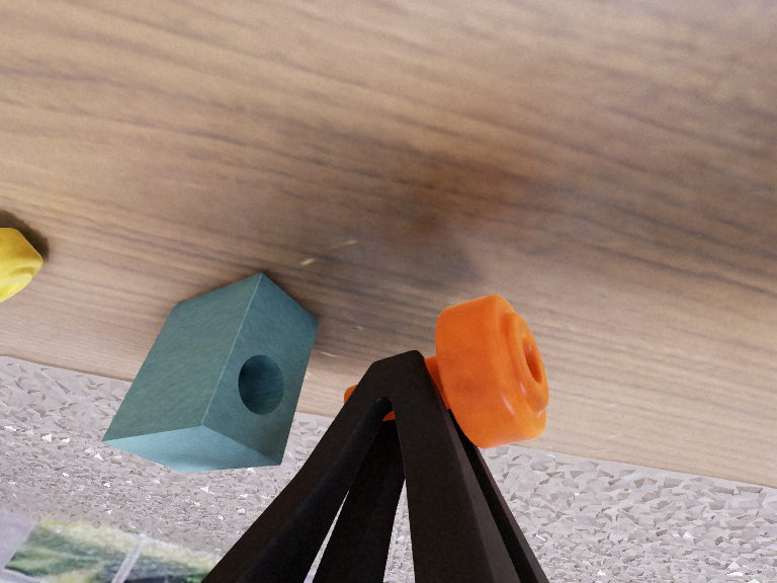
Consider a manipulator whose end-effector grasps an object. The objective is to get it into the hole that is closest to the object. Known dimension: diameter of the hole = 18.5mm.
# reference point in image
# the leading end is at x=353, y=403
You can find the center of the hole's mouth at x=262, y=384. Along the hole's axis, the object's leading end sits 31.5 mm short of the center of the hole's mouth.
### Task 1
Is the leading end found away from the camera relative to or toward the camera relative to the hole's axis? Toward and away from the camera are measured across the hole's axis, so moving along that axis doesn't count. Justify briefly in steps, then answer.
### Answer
Leading end at x=353, y=403, hole at x=262, y=384
Gap along the axis ≈ 31.5 mm
Pushed straight in, it lands at x=272, y=416
Its miss has a component of 6.1 px away from the camera
Scale that way ≈ 2.44 px/mm
Offset = 6.1 / 2.44 = 2.5 mm
Answer: away
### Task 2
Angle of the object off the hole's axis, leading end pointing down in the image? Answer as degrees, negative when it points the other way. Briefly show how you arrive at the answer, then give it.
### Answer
Leading end at x=353, y=403
50 mm back along its center line: x=531, y=358
If it were straight, that would be at x=536, y=375
The difference has a component of 17.2 px up in the image
At about 4.63 px/mm, that's 17.2 / 4.63 = 3.7 mm
Its rear end leans asin(3.7 / 50) = 4° that way, so its leading end points down in the image
Answer: 4
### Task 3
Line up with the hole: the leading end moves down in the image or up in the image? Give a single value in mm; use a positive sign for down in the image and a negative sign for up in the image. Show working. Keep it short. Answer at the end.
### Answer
Leading end at x=353, y=403, hole at x=262, y=384
Gap along the axis ≈ 31.5 mm
Pushed straight in, it lands at x=272, y=416
Its miss has a component of 33.2 px down in the image
Scale that way ≈ 3.29 px/mm
Offset = 33.2 / 3.29 = 10.1 mm
Answer: -10.1
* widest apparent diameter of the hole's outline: 60 px
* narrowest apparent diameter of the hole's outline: 45 px
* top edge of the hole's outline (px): x=258, y=354
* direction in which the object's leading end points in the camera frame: [-0.83, 0.32, 0.46]
